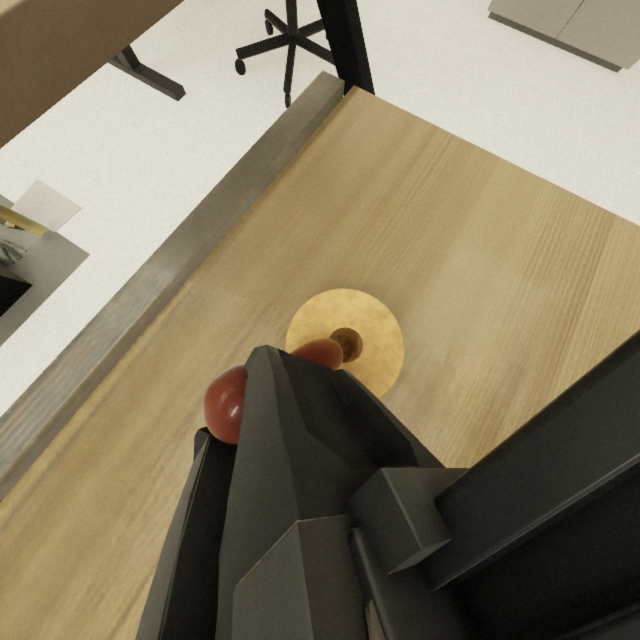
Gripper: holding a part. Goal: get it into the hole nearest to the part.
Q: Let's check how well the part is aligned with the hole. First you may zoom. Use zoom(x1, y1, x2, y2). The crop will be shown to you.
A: zoom(260, 280, 380, 400)
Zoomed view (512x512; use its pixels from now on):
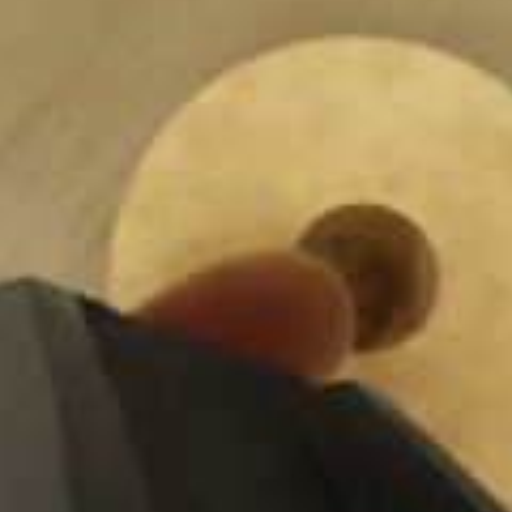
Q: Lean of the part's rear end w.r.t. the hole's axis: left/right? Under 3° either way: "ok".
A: left
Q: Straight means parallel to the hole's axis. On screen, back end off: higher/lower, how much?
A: Lower, 14°
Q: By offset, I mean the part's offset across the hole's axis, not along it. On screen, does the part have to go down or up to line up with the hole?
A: Up
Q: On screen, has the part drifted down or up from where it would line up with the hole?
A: Down
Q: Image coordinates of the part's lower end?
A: (292, 316)
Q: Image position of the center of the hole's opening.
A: (364, 276)
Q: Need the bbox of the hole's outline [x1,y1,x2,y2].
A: [289, 202, 439, 352]
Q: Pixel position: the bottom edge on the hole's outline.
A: (366, 352)
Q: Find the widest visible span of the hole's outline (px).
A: 152
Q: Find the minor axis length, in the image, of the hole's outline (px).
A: 147
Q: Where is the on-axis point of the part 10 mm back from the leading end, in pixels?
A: (263, 332)
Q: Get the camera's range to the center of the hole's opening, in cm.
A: 12.4 cm
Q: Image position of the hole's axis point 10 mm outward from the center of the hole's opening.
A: (376, 268)
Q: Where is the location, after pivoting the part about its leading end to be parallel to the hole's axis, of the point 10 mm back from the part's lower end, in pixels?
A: (297, 311)
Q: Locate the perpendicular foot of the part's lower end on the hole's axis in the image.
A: (375, 268)
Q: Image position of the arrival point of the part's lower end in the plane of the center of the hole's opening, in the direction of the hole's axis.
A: (287, 320)
